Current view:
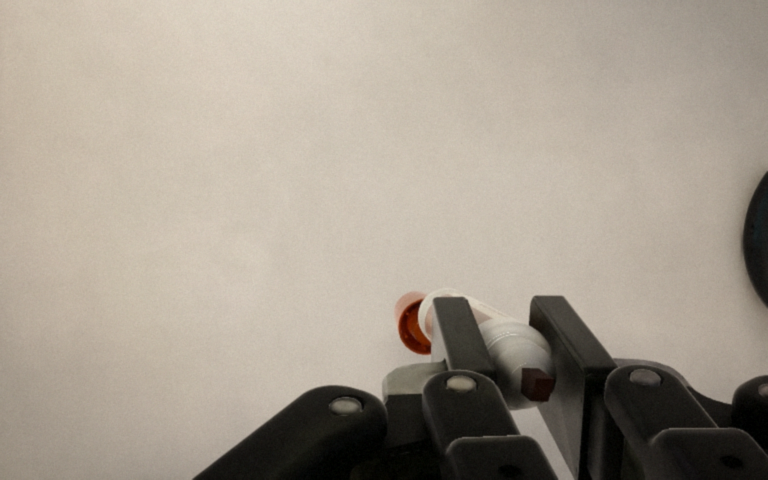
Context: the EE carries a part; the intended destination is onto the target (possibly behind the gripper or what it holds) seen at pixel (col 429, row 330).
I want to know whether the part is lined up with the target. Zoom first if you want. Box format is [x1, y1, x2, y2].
[400, 270, 500, 370]
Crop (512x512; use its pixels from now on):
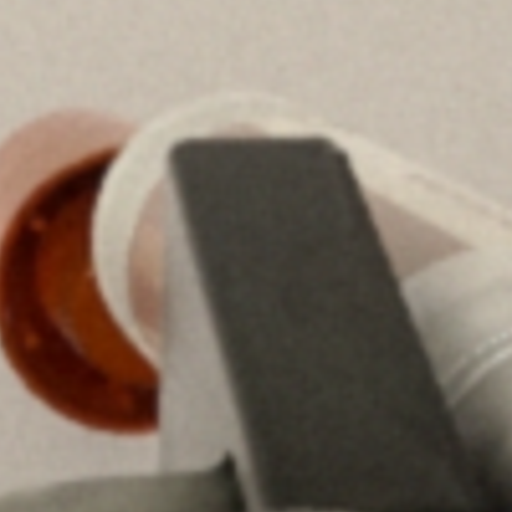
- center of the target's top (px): (153, 308)
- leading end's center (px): (237, 238)
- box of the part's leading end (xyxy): [91, 91, 382, 384]
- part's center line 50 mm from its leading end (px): (385, 352)
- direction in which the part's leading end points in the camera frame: [-0.06, -0.01, 1.00]
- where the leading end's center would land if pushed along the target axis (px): (231, 231)
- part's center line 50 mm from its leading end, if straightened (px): (442, 447)

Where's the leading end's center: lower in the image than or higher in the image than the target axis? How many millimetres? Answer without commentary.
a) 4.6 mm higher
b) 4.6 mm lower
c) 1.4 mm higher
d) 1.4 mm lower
a

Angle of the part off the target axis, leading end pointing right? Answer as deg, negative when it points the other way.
+3

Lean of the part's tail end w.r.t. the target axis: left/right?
left

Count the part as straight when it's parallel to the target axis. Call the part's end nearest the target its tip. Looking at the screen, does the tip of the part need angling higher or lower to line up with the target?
Higher

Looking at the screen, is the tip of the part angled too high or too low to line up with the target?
Too low
